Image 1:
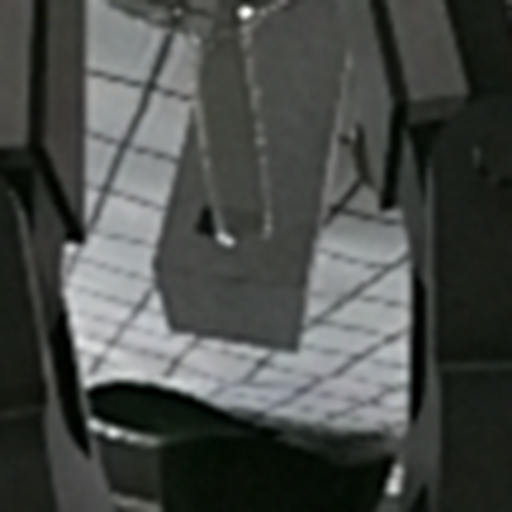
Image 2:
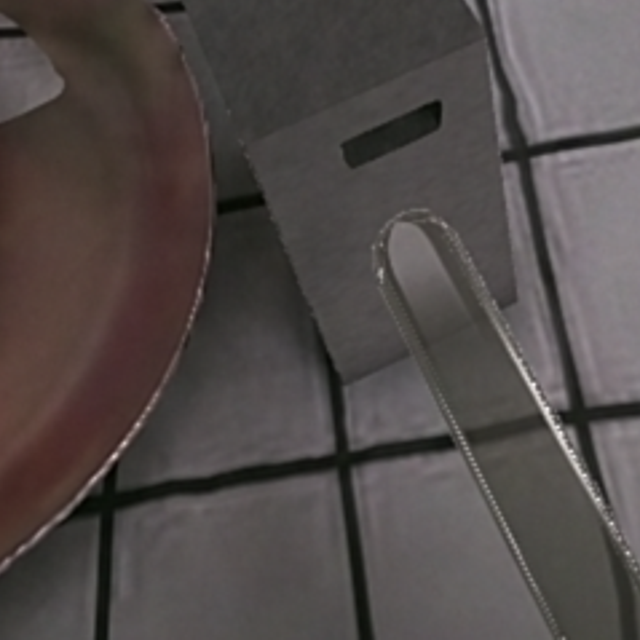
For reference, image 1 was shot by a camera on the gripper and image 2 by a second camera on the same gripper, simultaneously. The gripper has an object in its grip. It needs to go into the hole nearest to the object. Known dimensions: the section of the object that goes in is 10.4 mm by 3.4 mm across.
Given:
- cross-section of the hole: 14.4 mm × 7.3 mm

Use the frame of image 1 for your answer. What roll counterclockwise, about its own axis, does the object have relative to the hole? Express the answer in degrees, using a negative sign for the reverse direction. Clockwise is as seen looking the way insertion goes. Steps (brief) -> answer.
Across its leading end, its midline runs from (226, 241) to (264, 236)
Matched to the hole, that would run from (226, 236) to (264, 241)
So it's rolled about 19° counterclockwise
Answer: +19

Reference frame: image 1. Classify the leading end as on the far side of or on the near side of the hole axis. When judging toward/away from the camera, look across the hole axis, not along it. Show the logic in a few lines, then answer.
Image 1: leading end at (245, 238), hole at (230, 223)
Image 2: leading end at (398, 221), hole at (392, 135)
Let g be the gap along the axis, d the offset away from image 1's camera, and s the offset to the right in image 1
s ≈ 2.7 mm
In image 1 it looks -3.3 mm out along the axis: 0.37 g + 0.93 d - 0.01 s = -3.3
In image 2 it looks 8.7 mm out along the axis: 0.87 g + 0.5 d + 0.07 s = 8.7
Solving: g = 15.3 mm, d = -9.6 mm
Answer: near side

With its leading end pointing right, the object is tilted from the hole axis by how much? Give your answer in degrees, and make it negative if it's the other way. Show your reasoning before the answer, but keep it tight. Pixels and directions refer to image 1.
Leading end at (245, 238)
50 mm back along its center line: (231, 131)
If it were straight, that would be at (239, 126)
The difference has a component of 8.3 px left
At about 6.43 px/mm, that's 8.3 / 6.43 = 1.3 mm
Its rear end leans asin(1.3 / 50) = 1° that way, so its leading end points right
Answer: +1

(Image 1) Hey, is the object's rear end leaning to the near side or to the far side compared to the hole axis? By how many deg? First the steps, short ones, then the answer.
Leading end at (245, 238)
50 mm back along its center line: (231, 131)
If it were straight, that would be at (239, 126)
The difference has a component of 4.7 px to the near side
At about 5.66 px/mm, that's 4.7 / 5.66 = 0.8 mm
Its rear end leans asin(0.8 / 50) = 1° that way, so its leading end points to the far side
Answer: 1 degree to the near side
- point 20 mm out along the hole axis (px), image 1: (228, 186)
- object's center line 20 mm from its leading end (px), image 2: (480, 377)
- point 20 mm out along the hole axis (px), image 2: (462, 269)
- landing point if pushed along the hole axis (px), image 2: (346, 116)
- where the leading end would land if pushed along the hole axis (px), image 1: (246, 264)
